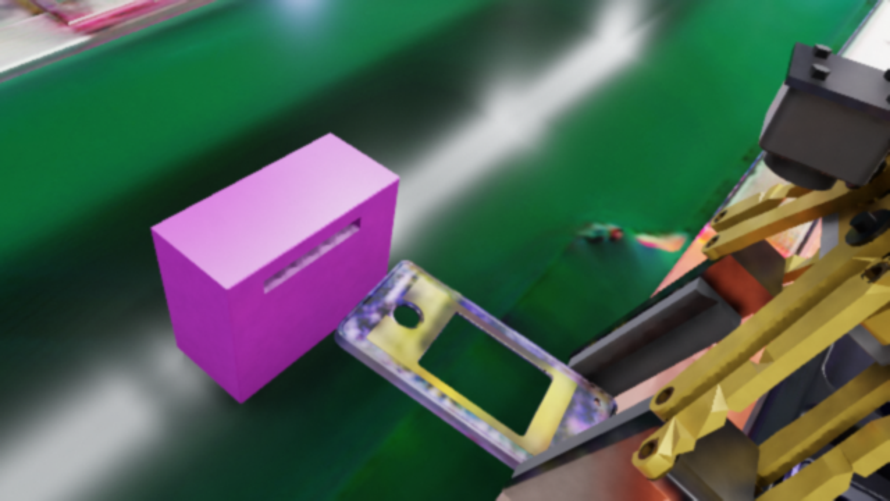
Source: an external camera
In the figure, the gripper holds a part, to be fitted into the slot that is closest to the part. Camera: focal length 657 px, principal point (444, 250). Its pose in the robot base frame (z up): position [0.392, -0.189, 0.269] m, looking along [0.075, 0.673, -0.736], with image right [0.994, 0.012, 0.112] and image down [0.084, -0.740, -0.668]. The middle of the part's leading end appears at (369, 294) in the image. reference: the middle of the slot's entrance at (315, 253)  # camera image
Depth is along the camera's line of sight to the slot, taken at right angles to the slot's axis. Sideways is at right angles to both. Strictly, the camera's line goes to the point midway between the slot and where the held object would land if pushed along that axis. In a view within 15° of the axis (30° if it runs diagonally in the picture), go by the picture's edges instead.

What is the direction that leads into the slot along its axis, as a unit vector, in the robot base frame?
[-0.79, 0.61, 0.00]
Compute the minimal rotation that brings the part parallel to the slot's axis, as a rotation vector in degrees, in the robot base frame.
[-6, -8, -8]
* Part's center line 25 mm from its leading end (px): (422, 331)
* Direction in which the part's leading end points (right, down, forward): [-0.83, -0.54, 0.14]
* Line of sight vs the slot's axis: 60 deg
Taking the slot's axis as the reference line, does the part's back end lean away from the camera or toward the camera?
Away
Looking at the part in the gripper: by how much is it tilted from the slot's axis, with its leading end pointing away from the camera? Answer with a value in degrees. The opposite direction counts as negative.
-12
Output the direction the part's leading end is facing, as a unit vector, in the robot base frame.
[-0.86, 0.49, 0.17]
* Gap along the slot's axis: 3.0 cm
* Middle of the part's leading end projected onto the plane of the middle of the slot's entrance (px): (314, 254)
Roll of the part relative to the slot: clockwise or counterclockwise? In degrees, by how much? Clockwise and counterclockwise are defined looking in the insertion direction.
7 deg clockwise
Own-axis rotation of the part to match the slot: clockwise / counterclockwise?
Counterclockwise
